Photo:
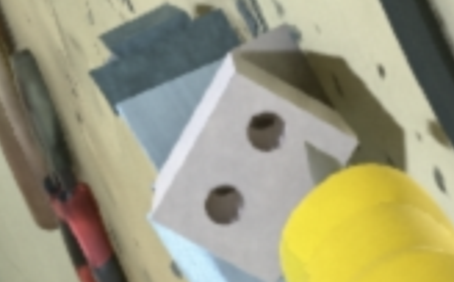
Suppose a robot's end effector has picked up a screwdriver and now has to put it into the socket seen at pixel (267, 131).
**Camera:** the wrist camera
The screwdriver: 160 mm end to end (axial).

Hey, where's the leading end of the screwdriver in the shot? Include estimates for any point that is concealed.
(315, 152)

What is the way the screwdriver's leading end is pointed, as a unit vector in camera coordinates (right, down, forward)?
[-0.14, -0.19, 0.97]

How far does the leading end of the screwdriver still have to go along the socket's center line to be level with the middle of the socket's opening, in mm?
Hard to tell when looking along the axis: probably 21 to 49 mm. A look from the side would help.

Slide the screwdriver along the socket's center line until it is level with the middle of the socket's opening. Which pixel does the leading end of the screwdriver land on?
(303, 129)

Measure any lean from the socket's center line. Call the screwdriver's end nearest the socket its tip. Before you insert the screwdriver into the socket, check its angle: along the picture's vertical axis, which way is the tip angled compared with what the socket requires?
Up

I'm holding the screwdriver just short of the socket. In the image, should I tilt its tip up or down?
Down

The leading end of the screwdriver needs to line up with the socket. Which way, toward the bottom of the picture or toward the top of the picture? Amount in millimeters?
0 mm

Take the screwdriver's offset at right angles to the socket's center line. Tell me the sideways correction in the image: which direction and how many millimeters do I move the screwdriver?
Left, 8 mm

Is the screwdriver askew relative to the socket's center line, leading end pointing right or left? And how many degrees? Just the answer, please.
4 degrees left

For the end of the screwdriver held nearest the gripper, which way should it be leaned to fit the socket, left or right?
left
